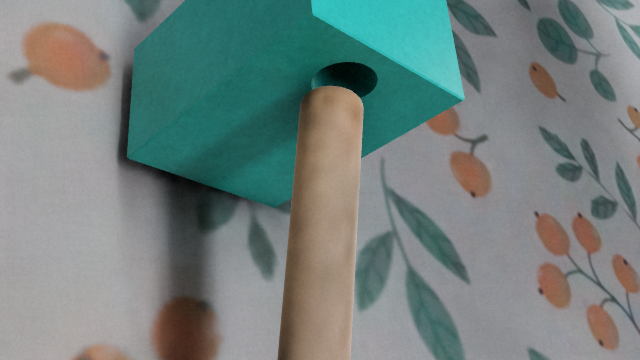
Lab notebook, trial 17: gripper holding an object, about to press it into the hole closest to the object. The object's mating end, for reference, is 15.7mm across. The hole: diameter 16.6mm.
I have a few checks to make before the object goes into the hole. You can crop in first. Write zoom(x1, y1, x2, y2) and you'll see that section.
zoom(140, 0, 440, 300)
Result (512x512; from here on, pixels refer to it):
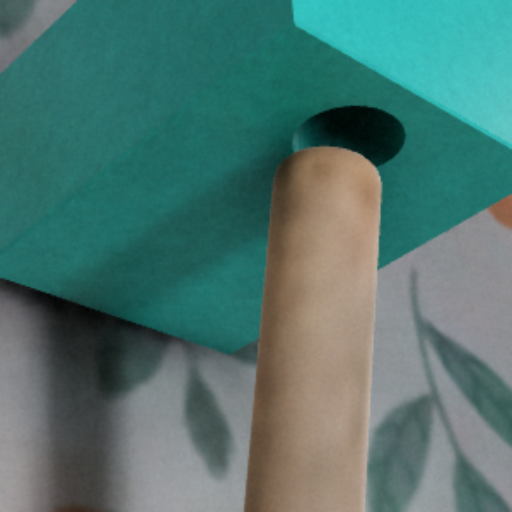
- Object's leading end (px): [329, 158]
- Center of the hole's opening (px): [348, 141]
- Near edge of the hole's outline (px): [346, 106]
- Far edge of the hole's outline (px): [351, 173]
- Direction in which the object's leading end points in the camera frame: [0.07, -0.92, 0.38]
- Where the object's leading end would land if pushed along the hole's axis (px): [328, 150]
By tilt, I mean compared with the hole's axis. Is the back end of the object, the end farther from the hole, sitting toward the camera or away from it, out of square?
Away from it
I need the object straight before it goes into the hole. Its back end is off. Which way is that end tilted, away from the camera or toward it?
Away from the camera.
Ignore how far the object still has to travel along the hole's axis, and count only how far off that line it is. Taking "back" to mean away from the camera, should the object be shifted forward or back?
forward
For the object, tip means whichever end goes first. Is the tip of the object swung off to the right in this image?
Yes.
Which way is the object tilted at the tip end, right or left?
Right
